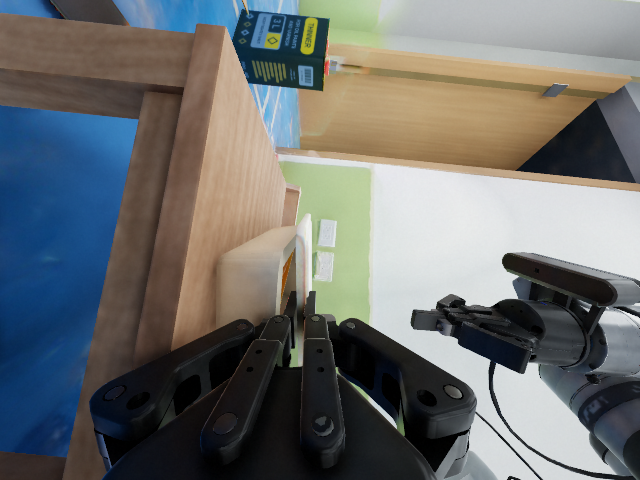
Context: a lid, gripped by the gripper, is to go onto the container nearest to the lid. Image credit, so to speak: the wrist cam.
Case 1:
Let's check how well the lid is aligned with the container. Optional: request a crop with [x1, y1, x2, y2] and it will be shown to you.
[80, 100, 460, 480]
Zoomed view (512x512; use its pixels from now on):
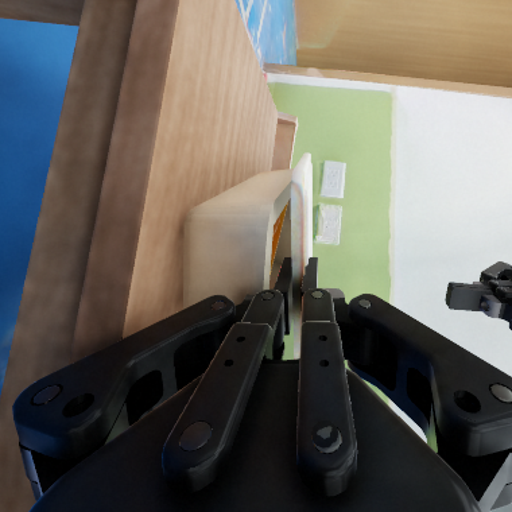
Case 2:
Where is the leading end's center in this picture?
(301, 233)
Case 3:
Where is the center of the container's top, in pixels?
(287, 252)
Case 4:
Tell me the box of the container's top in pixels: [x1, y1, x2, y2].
[253, 165, 303, 431]
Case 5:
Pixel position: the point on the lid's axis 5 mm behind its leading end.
(307, 233)
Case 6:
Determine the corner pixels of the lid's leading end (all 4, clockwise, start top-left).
(305, 151), (306, 256), (294, 400), (289, 175)
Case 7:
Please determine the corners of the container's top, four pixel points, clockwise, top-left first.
(303, 165), (294, 269), (253, 431), (268, 206)
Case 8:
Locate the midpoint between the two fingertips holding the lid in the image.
(301, 273)
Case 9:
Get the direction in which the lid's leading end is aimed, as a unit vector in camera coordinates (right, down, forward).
[-1.00, 0.00, -0.03]
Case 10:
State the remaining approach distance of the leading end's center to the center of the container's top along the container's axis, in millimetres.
8.9 mm
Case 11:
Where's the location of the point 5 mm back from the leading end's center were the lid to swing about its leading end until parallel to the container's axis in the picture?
(307, 234)
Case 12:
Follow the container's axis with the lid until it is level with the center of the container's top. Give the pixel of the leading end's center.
(290, 232)
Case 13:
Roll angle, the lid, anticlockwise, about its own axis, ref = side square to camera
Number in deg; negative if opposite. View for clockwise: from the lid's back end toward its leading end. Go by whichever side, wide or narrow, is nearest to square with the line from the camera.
20
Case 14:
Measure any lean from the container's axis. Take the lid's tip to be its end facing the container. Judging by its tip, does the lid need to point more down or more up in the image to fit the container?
up
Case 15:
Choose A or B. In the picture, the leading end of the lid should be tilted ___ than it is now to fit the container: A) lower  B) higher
B
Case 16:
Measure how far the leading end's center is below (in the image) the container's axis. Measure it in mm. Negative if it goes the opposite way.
-14.8
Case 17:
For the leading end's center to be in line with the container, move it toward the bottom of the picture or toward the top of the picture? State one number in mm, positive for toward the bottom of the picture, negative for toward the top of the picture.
14.8
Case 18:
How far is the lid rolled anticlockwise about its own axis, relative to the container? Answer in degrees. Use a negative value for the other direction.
1
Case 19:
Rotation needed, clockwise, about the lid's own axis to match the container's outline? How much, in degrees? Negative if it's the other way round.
1
